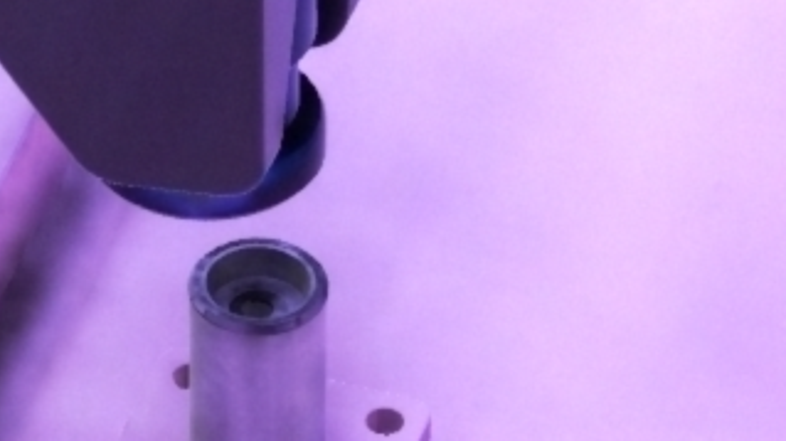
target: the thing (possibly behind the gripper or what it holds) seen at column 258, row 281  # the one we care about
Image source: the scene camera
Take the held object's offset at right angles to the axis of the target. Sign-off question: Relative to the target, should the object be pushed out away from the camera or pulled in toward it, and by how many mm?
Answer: Out away from the camera, 7 mm
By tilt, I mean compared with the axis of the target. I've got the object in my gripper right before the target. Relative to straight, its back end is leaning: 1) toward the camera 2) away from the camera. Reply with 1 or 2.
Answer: 2
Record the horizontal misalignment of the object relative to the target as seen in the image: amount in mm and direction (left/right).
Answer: 3 mm left
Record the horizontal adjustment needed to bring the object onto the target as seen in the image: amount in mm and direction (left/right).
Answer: 3 mm right
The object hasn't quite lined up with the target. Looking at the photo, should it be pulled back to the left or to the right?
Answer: It should be pulled back to the right.
